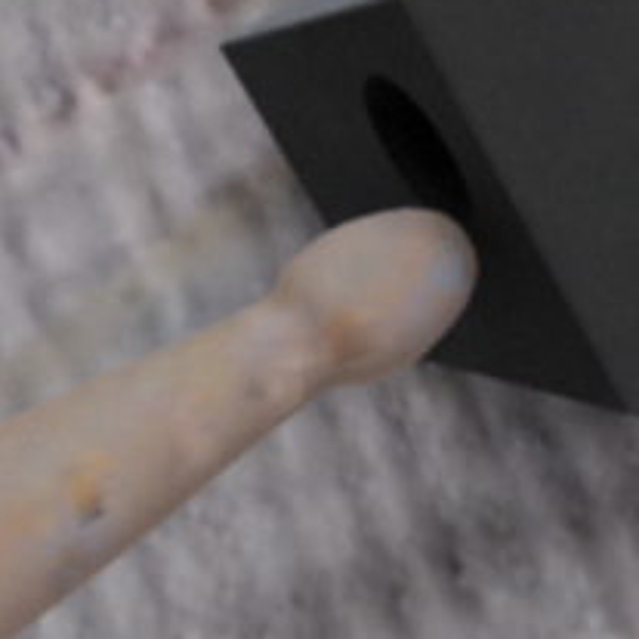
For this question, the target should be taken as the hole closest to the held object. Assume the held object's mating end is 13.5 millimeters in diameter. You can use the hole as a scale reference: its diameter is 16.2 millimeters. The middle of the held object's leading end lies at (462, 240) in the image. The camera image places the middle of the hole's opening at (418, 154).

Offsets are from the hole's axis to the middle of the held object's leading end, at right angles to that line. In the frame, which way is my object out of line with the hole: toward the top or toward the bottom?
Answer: bottom
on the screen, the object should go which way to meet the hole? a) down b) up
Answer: b
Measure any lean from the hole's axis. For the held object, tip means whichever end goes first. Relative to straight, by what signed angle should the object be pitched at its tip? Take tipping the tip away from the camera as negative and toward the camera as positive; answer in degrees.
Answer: +7°
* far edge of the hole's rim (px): (397, 171)
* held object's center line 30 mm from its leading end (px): (180, 417)
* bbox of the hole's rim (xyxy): [364, 74, 474, 232]
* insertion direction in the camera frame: [0.78, -0.56, 0.28]
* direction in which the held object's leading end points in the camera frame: [0.76, -0.53, 0.39]
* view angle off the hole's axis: 72°
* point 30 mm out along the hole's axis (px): (134, 339)
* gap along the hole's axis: 1 mm
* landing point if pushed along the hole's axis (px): (473, 232)
